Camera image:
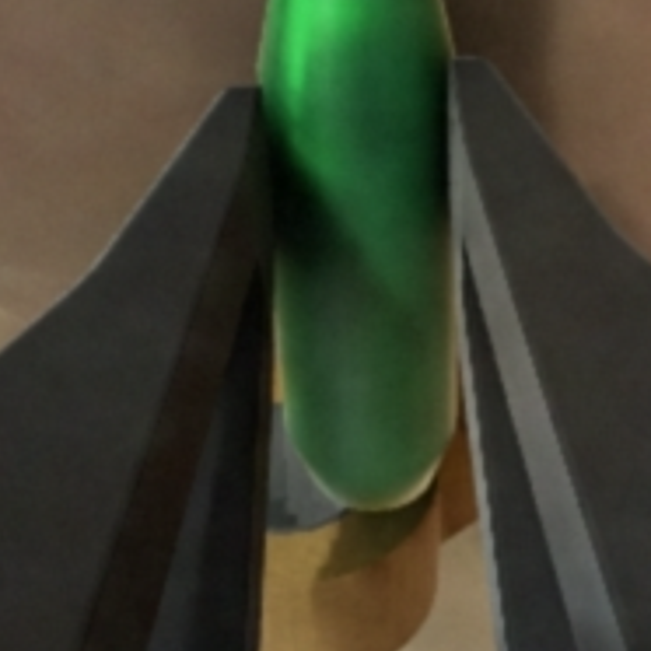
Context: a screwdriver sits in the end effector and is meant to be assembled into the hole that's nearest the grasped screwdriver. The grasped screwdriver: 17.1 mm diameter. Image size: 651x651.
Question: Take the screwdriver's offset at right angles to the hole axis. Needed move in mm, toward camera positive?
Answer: -2.4 mm

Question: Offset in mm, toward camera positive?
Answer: 2.4 mm

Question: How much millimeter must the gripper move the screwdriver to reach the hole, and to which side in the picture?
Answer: 9.4 mm to the left

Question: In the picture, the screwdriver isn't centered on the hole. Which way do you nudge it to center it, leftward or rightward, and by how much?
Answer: Leftward, 9.4 mm

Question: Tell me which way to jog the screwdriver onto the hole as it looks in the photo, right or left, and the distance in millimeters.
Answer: Left, 9.4 millimeters
